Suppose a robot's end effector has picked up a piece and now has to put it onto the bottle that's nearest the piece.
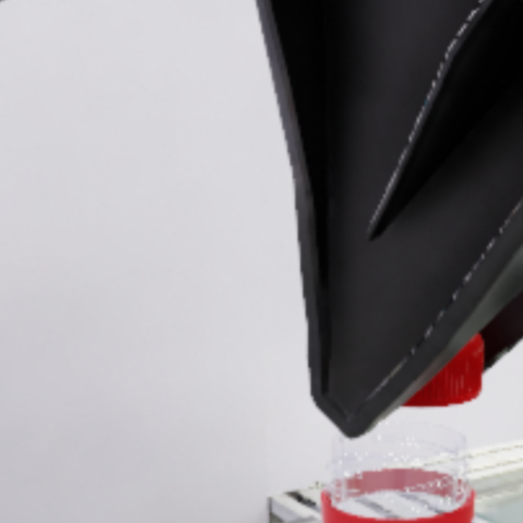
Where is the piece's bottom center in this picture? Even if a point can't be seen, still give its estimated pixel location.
(406, 384)
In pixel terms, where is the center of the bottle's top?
(401, 438)
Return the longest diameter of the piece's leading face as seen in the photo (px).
154 px
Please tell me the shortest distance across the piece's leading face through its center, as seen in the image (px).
43 px
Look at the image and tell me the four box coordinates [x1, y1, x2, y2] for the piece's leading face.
[328, 363, 481, 408]
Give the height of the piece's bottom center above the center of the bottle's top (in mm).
8 mm
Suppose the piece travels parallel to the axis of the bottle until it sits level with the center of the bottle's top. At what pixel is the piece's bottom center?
(406, 425)
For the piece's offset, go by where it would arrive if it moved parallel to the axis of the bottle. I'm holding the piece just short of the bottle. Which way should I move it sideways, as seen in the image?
Left.
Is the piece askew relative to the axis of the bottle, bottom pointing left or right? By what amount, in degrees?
left, 2 degrees
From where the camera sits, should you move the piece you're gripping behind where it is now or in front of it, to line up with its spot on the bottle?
In front
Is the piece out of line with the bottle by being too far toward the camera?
No
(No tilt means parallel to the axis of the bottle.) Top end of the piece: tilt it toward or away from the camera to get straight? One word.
away
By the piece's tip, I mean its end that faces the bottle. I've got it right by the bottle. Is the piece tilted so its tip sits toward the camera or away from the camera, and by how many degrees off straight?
Tip away from the camera, 3°
